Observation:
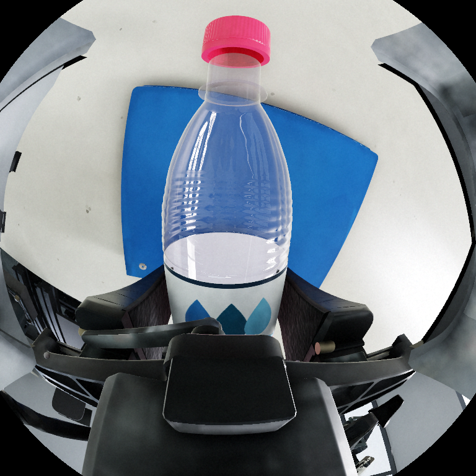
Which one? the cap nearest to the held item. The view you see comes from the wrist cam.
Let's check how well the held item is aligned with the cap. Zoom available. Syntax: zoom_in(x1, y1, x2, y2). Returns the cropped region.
zoom_in(130, 20, 340, 230)
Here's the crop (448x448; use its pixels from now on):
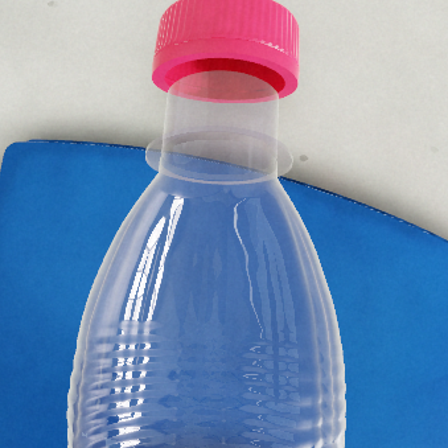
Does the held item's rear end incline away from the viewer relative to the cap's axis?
No
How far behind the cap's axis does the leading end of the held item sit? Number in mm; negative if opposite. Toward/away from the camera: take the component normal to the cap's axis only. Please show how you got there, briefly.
Leading end at (223, 98), cap at (224, 81)
Gap along the axis ≈ 2.9 mm
Pushed straight in, it lands at (223, 88)
Its miss has a component of 7.3 px away from the viewer
Scale that way ≈ 1.52 px/mm
Offset = 7.3 / 1.52 = 4.8 mm
Answer: 4.8
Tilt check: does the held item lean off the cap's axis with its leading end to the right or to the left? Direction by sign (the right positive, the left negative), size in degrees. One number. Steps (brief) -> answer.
Leading end at (223, 98)
50 mm back along its center line: (211, 300)
If it were straight, that would be at (210, 299)
The difference has a component of 1.0 px to the right
At about 4.44 px/mm, that's 1.0 / 4.44 = 0.2 mm
Its rear end leans asin(0.2 / 50) = 0° that way
Answer: 0
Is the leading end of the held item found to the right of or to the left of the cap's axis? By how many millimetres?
0.0 mm
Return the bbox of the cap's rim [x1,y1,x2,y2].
[164, 57, 285, 100]
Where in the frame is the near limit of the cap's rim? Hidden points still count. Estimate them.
(226, 57)
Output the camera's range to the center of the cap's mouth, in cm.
10.4 cm
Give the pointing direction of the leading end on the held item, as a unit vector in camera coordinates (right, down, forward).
[0.05, -0.95, -0.32]
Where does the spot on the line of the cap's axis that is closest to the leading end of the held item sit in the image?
(223, 91)
